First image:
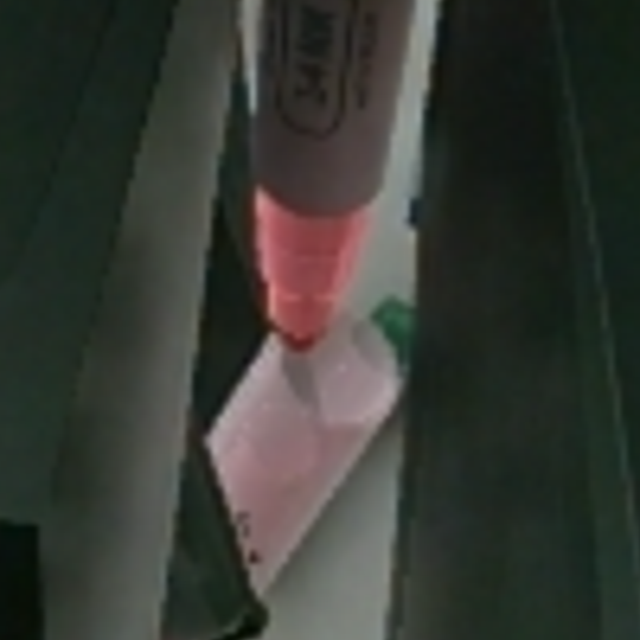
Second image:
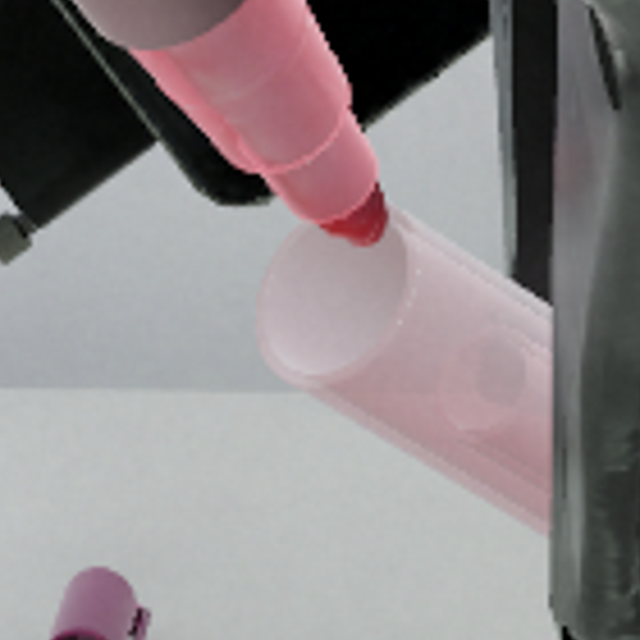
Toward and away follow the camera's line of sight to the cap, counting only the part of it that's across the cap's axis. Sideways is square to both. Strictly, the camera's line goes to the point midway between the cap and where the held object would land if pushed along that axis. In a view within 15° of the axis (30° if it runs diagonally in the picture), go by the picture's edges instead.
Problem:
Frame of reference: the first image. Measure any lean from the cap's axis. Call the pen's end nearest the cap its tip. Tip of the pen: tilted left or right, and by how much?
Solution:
Right by 14°
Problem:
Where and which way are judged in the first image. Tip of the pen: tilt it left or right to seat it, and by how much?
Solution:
Left by 14°
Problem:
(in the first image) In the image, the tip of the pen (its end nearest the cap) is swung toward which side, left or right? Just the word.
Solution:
right
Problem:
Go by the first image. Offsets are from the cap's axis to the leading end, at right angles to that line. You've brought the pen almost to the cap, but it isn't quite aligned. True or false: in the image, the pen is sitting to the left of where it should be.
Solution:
True
